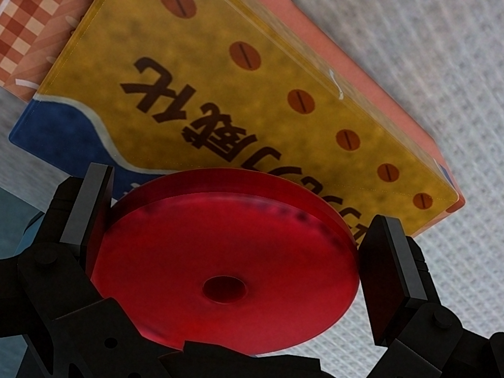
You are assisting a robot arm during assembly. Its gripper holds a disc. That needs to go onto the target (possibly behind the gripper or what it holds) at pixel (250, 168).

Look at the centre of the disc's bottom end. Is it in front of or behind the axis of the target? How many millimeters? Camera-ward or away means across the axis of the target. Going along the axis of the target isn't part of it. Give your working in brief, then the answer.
Leading end at (226, 261), target at (250, 168)
Gap along the axis ≈ 24.6 mm
Pushed straight on, it lands at (228, 217)
Its miss has a component of 49.2 px away from the viewer
Scale that way ≈ 2.01 px/mm
Offset = 49.2 / 2.01 = 24.5 mm
So: behind, 24.5 mm

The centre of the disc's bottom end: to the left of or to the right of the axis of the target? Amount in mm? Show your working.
Leading end at (226, 261), target at (250, 168)
Gap along the axis ≈ 24.6 mm
Pushed straight on, it lands at (228, 217)
Its miss has a component of 21.0 px to the left
Scale that way ≈ 2.57 px/mm
Offset = 21.0 / 2.57 = 8.2 mm
So: left, 8.2 mm

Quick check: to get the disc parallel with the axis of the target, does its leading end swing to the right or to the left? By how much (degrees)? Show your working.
Leading end at (226, 261)
10 mm back along its center line: (224, 283)
If it were straight, that would be at (225, 281)
The difference has a component of 0.5 px to the left
At about 2.84 px/mm, that's 0.5 / 2.84 = 0.2 mm
Its back end leans asin(0.2 / 10) = 1° that way, so its leading end points to the right
So: left, 1 degree
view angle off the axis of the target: 36 degrees
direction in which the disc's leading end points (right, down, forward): [0.01, -0.68, 0.73]
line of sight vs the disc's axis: 51 degrees
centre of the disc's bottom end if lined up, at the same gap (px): (250, 210)
